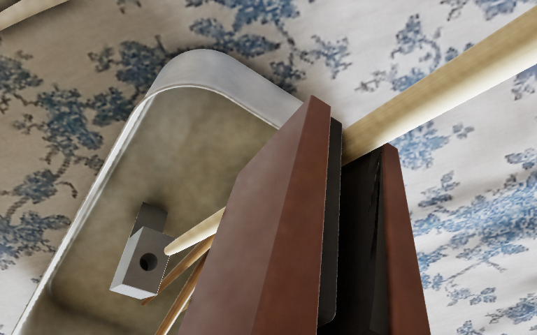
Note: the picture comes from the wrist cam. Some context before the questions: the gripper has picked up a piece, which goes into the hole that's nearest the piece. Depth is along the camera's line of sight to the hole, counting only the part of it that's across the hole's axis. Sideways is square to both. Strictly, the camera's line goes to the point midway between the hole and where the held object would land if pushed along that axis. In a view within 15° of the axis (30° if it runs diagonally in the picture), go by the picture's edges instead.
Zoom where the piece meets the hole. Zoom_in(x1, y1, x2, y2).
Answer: zoom_in(110, 220, 210, 320)
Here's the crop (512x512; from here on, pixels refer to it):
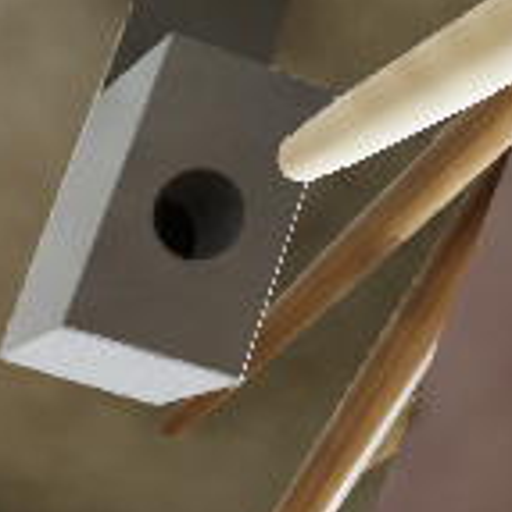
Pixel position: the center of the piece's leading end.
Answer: x=298, y=159
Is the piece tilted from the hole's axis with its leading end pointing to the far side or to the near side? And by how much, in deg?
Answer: far side, 1 deg
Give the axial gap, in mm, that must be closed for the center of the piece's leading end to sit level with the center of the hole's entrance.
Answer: 20.7 mm
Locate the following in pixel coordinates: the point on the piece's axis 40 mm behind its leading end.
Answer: x=464, y=62
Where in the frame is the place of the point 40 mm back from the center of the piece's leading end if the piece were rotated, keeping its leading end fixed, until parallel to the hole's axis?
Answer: x=475, y=62
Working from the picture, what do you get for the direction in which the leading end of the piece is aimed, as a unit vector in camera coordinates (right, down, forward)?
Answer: [-0.47, 0.33, 0.82]
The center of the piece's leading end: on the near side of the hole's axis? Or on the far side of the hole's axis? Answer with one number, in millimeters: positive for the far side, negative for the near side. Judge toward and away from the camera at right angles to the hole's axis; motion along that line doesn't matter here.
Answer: 3.2
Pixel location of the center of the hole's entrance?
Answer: x=199, y=214
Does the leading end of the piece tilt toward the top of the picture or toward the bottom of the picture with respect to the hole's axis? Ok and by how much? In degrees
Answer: down, 1 deg
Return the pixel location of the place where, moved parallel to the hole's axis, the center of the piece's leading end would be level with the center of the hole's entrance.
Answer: x=231, y=196
